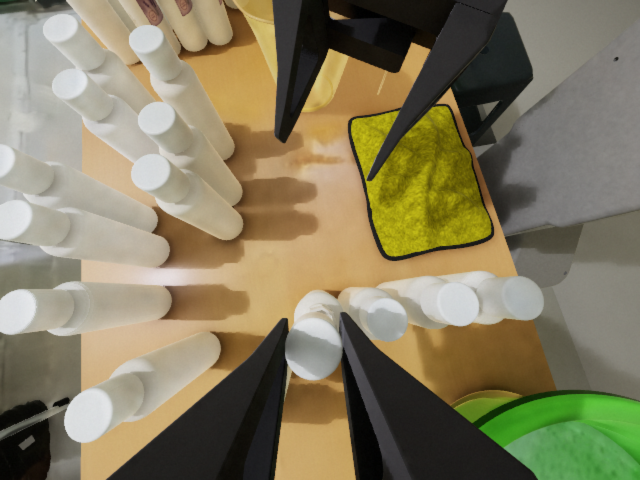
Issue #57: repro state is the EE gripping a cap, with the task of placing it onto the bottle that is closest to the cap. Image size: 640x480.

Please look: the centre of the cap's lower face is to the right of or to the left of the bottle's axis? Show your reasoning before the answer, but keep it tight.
Leading end at (314, 337), bottle at (320, 324)
Gap along the axis ≈ 17.1 mm
Pushed straight on, it lands at (314, 330)
Its miss has a component of 5.6 px left
Scale that way ≈ 1.7 px/mm
Offset = 5.6 / 1.7 = 3.3 mm
Answer: left
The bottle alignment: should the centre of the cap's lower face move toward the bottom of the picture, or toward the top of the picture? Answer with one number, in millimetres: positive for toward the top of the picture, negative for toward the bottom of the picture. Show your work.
Leading end at (314, 337), bottle at (320, 324)
Gap along the axis ≈ 17.1 mm
Pushed straight on, it lands at (314, 330)
Its miss has a component of 6.0 px toward the bottom of the picture
Scale that way ≈ 1.8 px/mm
Offset = 6.0 / 1.8 = 3.3 mm
Answer: 3.3
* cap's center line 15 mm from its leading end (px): (313, 344)
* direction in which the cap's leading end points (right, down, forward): [-0.01, 0.20, 0.98]
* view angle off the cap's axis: 11°
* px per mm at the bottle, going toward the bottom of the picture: 1.8
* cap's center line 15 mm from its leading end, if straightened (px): (314, 344)
